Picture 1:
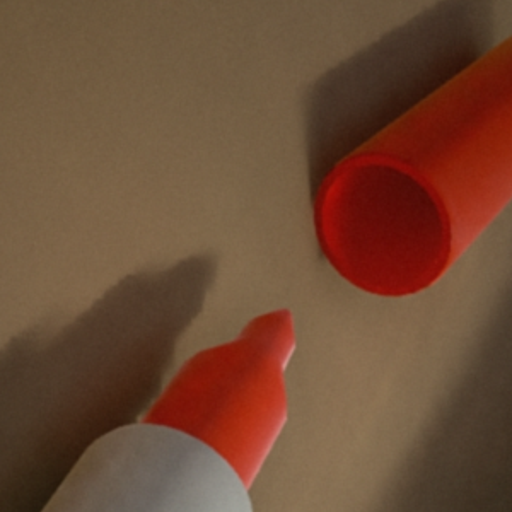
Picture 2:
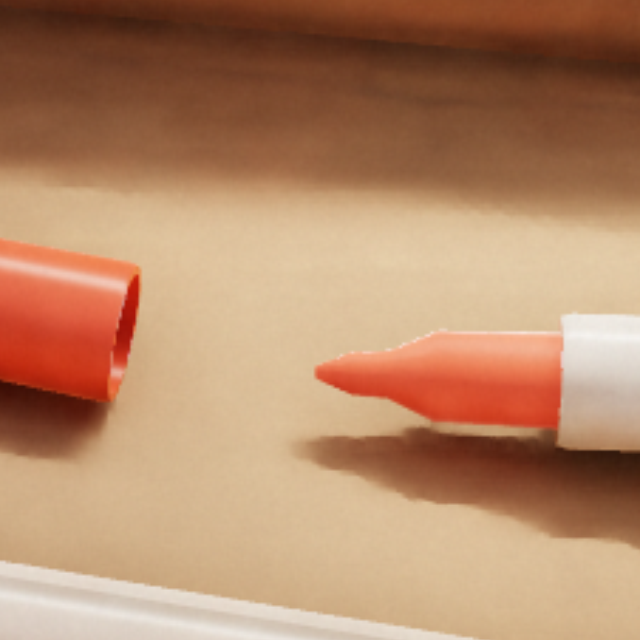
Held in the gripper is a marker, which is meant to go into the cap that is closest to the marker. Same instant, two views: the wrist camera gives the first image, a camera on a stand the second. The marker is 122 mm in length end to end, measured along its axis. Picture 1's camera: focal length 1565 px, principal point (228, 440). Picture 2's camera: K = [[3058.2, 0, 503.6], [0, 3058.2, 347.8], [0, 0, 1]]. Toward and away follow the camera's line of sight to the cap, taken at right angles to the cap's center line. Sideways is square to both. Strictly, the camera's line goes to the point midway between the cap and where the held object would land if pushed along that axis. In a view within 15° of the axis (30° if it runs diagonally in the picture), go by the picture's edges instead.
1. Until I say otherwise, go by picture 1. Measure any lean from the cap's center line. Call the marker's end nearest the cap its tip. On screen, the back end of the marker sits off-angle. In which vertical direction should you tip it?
Up
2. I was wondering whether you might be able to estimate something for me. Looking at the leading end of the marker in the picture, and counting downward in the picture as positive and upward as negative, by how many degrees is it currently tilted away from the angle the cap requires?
-10°
